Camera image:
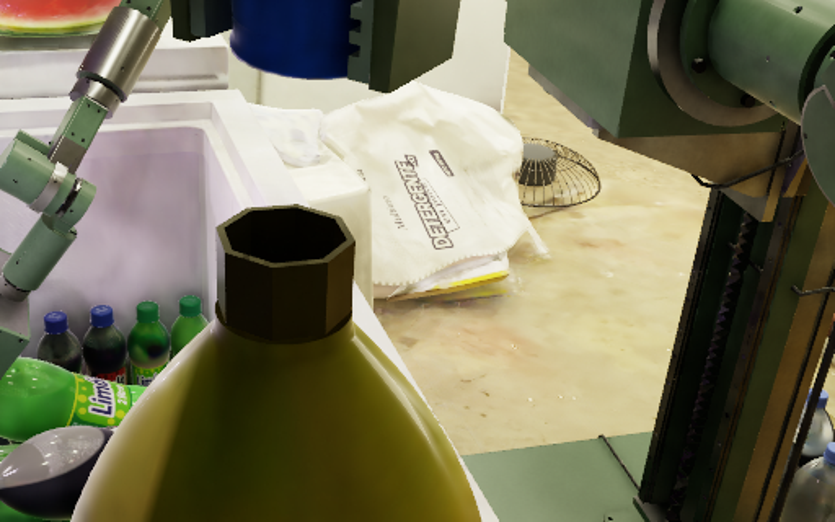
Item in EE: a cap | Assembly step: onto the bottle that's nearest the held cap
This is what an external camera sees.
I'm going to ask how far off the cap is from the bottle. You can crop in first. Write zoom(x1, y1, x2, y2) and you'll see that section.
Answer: zoom(70, 0, 490, 420)
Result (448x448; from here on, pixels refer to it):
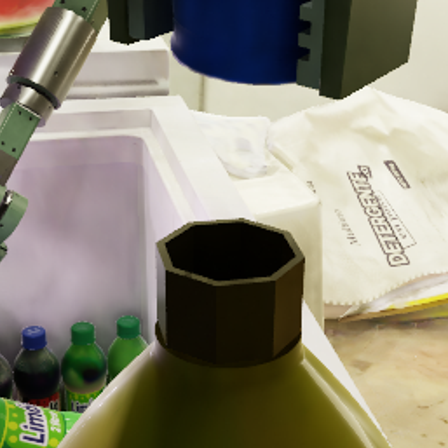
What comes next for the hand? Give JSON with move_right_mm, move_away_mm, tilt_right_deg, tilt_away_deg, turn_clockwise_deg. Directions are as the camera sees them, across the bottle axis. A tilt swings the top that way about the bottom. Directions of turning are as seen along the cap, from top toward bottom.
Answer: {"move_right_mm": -5.2, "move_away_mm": -12.5, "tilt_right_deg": 3, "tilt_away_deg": 6, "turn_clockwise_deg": 0}
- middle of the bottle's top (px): [231, 250]
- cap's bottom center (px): [267, 45]
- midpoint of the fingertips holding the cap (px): [260, 45]
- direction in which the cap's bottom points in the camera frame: [-0.04, 0.82, 0.57]
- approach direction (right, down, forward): [-0.08, 0.88, 0.48]
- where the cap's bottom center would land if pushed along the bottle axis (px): [261, 218]
